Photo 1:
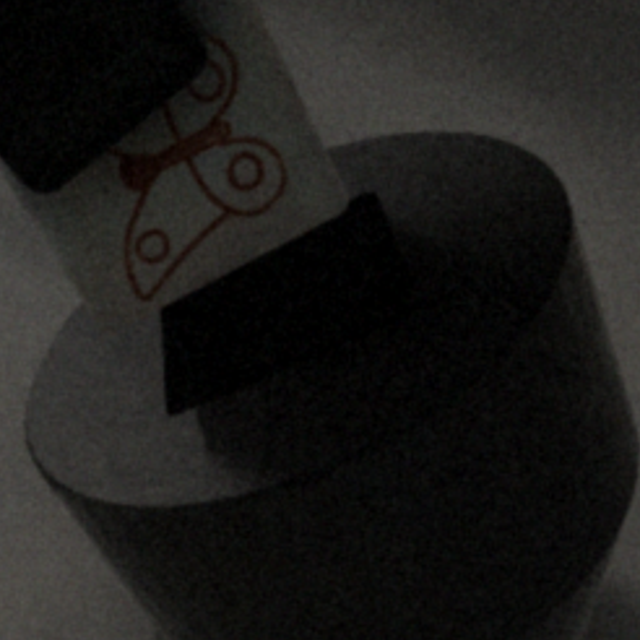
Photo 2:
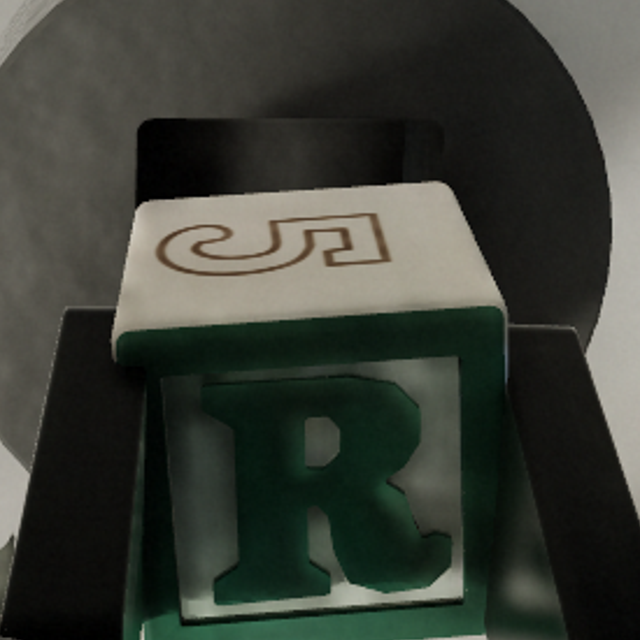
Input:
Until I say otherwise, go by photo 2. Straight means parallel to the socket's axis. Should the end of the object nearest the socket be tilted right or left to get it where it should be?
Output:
left

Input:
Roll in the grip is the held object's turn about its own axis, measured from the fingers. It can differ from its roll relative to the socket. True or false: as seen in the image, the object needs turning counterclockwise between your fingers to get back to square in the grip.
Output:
False

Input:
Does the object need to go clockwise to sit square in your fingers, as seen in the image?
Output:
Yes

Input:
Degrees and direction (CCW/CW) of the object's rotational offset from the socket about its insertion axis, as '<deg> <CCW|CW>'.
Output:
5 CCW

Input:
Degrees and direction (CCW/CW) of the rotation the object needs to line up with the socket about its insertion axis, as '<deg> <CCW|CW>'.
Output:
5 CW

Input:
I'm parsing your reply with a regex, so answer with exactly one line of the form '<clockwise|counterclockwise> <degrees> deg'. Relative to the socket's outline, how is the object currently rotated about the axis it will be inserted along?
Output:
counterclockwise 5 deg

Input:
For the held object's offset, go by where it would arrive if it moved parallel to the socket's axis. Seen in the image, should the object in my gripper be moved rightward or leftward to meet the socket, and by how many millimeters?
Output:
Rightward, 1.1 mm

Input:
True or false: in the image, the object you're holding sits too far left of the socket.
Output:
True

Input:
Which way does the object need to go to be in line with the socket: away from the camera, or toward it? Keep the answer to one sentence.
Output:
It needs to go toward the camera.

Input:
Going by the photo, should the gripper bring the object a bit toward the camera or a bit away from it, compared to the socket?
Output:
A bit toward the camera, 3.0 mm.
